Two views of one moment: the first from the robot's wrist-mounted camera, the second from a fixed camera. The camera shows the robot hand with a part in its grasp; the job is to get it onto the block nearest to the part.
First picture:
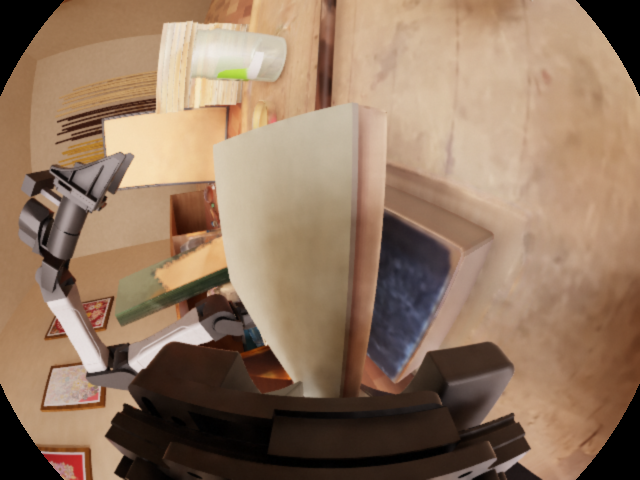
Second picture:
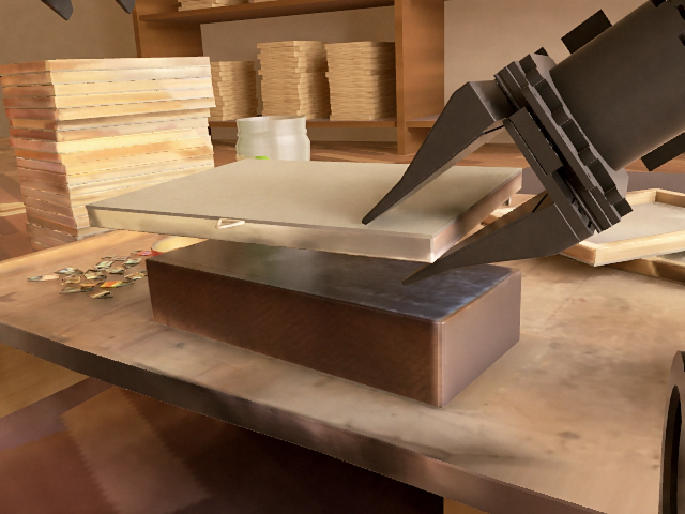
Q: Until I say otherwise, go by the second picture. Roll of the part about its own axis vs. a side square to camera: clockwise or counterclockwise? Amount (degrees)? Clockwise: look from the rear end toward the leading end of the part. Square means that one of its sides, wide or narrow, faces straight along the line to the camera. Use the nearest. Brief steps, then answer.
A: Across its leading end, its midline runs from (179, 197) to (486, 219)
Square to the camera, that would run from (137, 219) to (487, 194)
So it's rolled about 31° clockwise
Final answer: clockwise, 31°
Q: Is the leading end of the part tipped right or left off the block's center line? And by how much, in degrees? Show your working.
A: Leading end at (313, 206)
10 mm back along its center line: (312, 191)
If it were straight, that would be at (312, 191)
The difference has a component of 0.2 px left
At about 1.6 px/mm, that's 0.2 / 1.6 = 0.1 mm
Its rear end leans asin(0.1 / 10) = 1° that way, so its leading end points right
Final answer: right, 1°
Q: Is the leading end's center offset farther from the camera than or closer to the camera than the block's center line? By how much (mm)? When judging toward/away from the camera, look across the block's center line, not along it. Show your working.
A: The second picture: leading end at (313, 206), block at (318, 263)
The first picture: leading end at (264, 247), block at (308, 238)
Let g be the gap along the axis, d the offset away from the second picture's camera, and s the offset to the right in the second picture
s ≈ -0.9 mm
In the second picture it looks 35.7 mm out along the axis: 0.96 g + 0.28 d = 35.7
In the first picture it looks 0.6 mm across the axis (down is positive): -0.99 d - 0.15 s = 0.6
Solving: g = 37.3 mm, d = -0.5 mm
Final answer: closer, 0.5 mm
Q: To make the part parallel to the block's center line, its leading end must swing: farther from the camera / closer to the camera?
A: closer
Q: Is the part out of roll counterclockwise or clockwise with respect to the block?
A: counterclockwise
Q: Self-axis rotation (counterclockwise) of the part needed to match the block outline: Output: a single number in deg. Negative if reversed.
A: -8
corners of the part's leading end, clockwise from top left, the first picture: (224, 143), (388, 109), (353, 424), (240, 278)
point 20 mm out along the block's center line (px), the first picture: (286, 242)
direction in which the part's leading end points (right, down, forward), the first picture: [0.84, -0.21, 0.51]
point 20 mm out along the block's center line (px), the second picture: (316, 233)
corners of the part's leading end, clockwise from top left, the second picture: (88, 226), (247, 175), (521, 188), (433, 263)
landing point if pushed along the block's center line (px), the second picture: (317, 263)
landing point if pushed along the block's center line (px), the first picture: (308, 238)
